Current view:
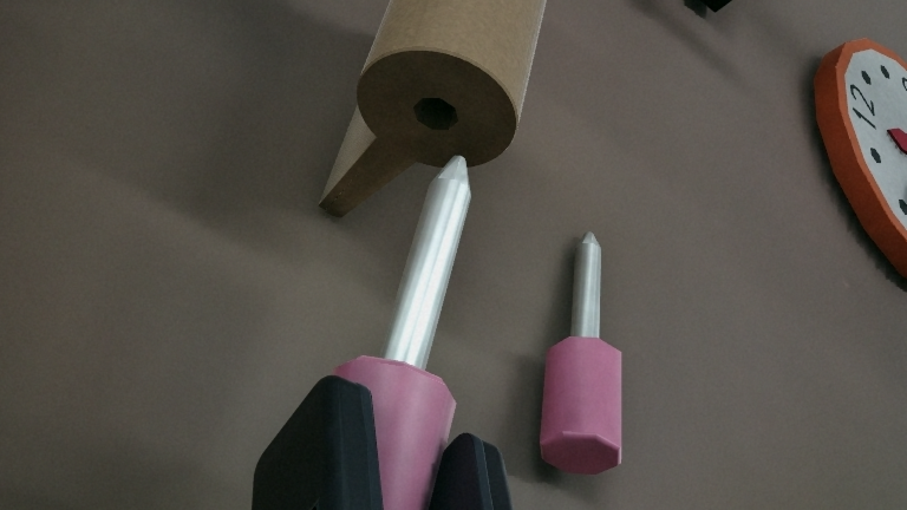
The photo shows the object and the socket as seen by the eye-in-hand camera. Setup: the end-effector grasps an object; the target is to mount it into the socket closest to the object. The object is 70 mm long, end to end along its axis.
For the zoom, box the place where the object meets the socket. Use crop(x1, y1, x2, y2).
crop(340, 20, 630, 310)
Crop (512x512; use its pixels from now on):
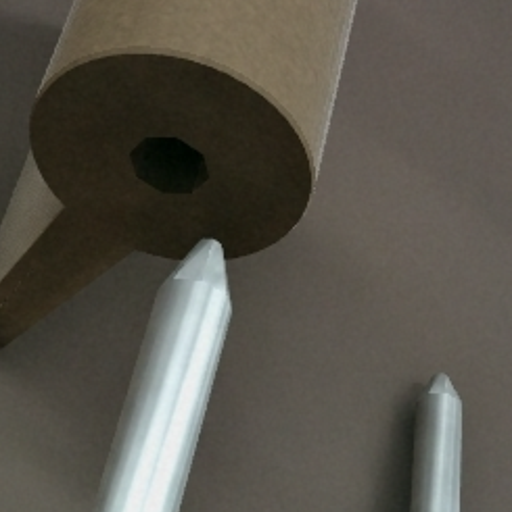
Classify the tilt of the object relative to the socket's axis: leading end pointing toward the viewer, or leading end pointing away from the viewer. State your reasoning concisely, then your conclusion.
If it were straight, the object would be seen about 50° from end-on
It's seen about 56° from end-on
Its rear end leans 56 - 50 = 6° away from the viewer, so its leading end points toward the viewer
=> toward
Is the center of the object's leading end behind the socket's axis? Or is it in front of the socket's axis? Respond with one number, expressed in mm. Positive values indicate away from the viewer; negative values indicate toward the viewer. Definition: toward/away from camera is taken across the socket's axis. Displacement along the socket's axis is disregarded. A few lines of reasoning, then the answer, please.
Leading end at [211, 243], socket at [169, 165]
Gap along the axis ≈ 8.4 mm
Pushed straight in, it lands at [227, 183]
Its miss has a component of 0.7 px away from the viewer
Scale that way ≈ 6.58 px/mm
Offset = 0.7 / 6.58 = 0.1 mm
=> 0.1
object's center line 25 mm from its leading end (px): [150, 459]
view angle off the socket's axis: 47 degrees
